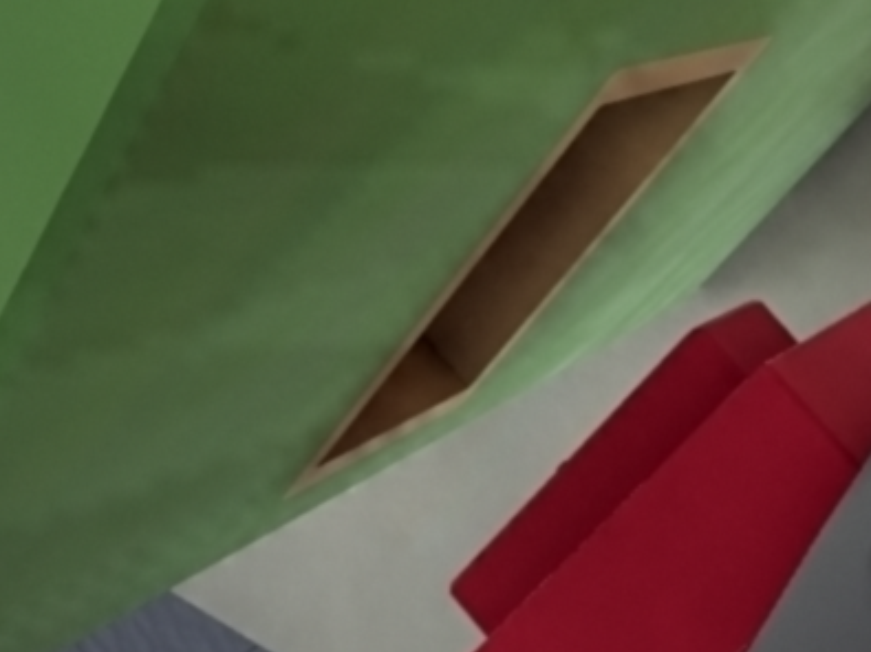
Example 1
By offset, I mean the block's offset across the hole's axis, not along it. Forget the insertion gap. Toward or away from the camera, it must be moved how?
Away from the camera

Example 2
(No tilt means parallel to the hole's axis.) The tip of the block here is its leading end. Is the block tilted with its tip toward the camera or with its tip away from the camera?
It's tilted 2° with its tip away from the camera.

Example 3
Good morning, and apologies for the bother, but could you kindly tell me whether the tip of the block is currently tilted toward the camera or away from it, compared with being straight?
Away

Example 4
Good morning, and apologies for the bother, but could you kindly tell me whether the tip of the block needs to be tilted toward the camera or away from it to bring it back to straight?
Toward

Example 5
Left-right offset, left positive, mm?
3.6 mm

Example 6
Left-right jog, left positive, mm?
-3.6 mm

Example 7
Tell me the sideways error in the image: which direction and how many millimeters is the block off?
Left, 3.6 mm
